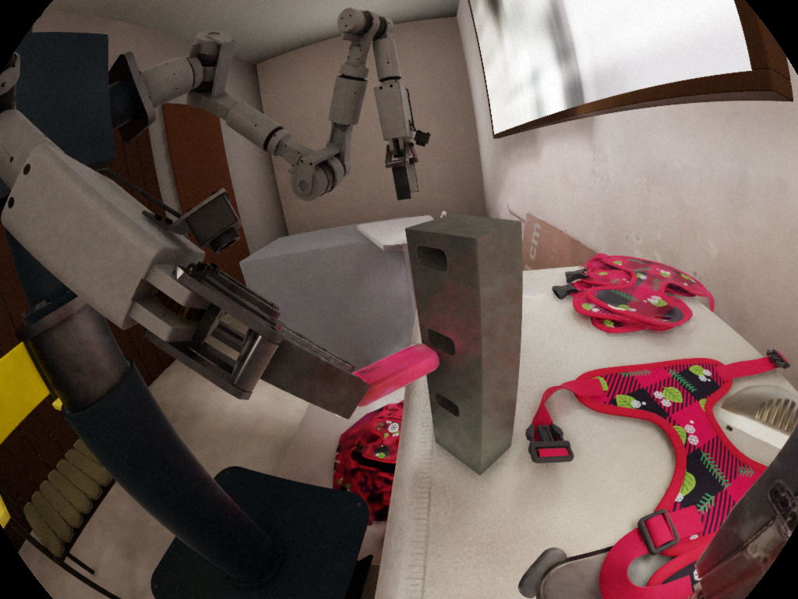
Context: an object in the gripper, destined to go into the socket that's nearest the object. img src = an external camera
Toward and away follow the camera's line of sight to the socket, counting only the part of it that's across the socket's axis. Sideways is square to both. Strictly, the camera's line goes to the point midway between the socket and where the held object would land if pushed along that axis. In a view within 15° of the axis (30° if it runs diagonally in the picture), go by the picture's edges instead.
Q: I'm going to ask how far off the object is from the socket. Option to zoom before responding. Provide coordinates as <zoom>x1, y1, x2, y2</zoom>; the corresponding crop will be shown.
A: <zoom>350, 280, 480, 410</zoom>
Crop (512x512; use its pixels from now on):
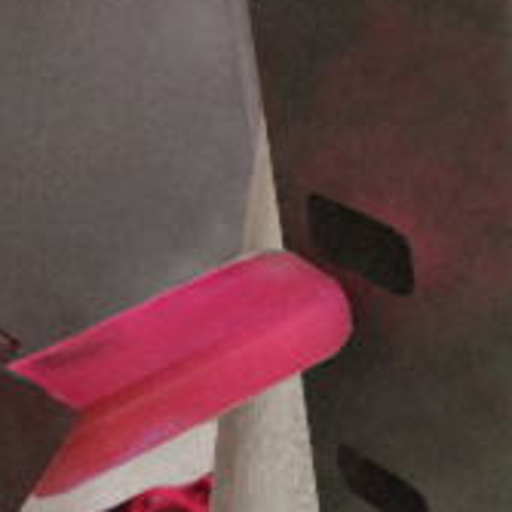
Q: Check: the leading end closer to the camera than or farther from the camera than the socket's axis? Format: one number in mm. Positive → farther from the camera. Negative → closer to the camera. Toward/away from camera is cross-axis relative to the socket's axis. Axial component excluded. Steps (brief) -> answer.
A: Leading end at x=320, y=287, socket at x=358, y=243
Gap along the axis ≈ 4.9 mm
Pushed straight in, it lands at x=341, y=274
Its miss has a component of 30.3 px farther from the camera
Scale that way ≈ 3.2 px/mm
Offset = 30.3 / 3.2 = 9.5 mm
Answer: 9.5
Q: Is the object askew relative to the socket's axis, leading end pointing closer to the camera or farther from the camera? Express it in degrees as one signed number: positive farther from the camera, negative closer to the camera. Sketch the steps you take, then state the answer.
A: If it were straight, the object would be seen about 59° from end-on
It's seen about 63° from end-on
Its tail end leans 63 - 59 = 4° farther from the camera, so its leading end points closer to the camera
Answer: -4
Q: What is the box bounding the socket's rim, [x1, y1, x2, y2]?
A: [306, 193, 413, 296]
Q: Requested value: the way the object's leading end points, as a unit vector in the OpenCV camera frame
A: [0.84, -0.33, 0.43]
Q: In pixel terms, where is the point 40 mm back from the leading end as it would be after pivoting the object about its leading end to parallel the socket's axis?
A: x=127, y=401
